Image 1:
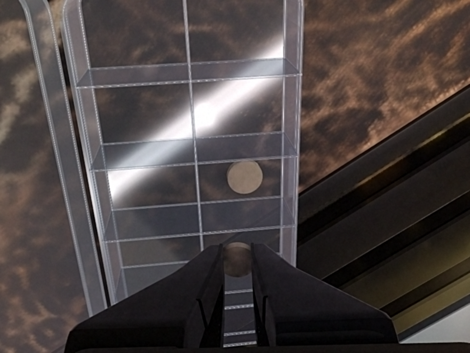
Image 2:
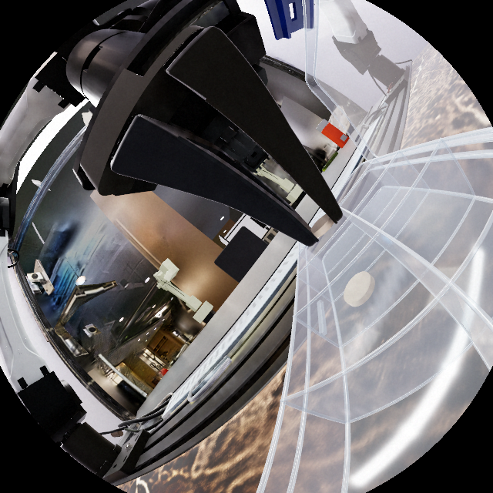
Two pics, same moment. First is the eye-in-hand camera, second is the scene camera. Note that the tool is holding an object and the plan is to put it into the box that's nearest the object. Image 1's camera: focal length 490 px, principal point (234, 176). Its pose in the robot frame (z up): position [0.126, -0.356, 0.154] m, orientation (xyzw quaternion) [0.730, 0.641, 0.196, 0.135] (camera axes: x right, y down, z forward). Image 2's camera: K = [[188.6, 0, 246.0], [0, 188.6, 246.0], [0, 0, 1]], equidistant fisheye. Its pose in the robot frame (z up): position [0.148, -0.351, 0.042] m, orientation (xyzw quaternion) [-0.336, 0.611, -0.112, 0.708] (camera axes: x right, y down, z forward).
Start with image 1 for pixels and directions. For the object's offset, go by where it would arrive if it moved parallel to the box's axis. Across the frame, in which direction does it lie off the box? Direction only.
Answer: left

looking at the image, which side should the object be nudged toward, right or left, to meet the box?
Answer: right

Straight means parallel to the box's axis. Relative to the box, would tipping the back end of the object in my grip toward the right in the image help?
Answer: Yes

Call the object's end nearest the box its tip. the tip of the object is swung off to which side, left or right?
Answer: right

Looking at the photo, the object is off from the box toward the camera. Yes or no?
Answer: Yes
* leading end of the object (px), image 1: (237, 255)
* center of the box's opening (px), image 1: (249, 261)
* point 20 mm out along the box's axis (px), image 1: (259, 301)
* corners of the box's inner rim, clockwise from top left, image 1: (202, 234), (294, 226), (293, 285), (206, 293)
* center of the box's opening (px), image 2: (320, 237)
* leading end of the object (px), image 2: (326, 230)
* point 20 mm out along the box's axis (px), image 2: (283, 207)
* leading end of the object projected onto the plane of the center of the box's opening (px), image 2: (328, 232)
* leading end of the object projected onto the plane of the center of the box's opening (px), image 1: (236, 253)

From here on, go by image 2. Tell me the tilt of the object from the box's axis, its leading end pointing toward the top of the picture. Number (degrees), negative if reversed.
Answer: -5.8

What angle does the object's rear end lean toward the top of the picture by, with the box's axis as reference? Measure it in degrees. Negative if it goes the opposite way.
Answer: +5.8
